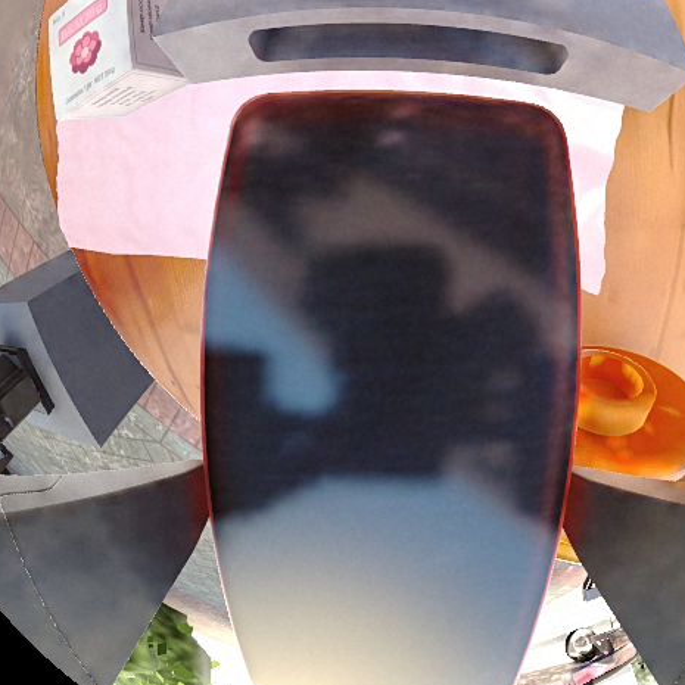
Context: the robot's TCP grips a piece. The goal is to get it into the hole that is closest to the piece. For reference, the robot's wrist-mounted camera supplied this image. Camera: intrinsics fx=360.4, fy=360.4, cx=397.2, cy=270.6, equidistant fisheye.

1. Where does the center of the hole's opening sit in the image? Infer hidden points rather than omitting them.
(409, 42)
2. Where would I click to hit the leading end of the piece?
(400, 98)
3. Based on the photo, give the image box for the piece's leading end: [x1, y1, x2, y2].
[253, 84, 546, 120]
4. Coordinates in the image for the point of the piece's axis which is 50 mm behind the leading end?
(392, 317)
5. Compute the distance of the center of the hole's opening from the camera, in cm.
9.2 cm
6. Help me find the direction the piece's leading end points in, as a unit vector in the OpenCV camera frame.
[0.03, -0.99, 0.16]
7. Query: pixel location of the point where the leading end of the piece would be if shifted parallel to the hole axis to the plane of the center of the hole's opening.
(402, 54)
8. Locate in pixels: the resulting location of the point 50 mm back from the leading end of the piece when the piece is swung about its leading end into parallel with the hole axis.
(392, 317)
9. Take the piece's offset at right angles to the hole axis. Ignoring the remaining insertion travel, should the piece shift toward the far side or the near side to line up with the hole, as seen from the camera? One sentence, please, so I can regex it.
It should shift toward the near side.
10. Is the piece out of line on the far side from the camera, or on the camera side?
On the far side from the camera, 5 mm.
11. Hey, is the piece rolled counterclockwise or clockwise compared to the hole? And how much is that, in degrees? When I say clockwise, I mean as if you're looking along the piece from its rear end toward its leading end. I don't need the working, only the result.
0 degrees
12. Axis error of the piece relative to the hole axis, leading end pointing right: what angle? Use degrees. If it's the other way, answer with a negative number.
0
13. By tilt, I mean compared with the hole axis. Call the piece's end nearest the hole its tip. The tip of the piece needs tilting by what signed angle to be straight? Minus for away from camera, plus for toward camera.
+3°
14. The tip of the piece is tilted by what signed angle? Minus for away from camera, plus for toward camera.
-3°
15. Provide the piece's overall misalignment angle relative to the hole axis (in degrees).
3 degrees
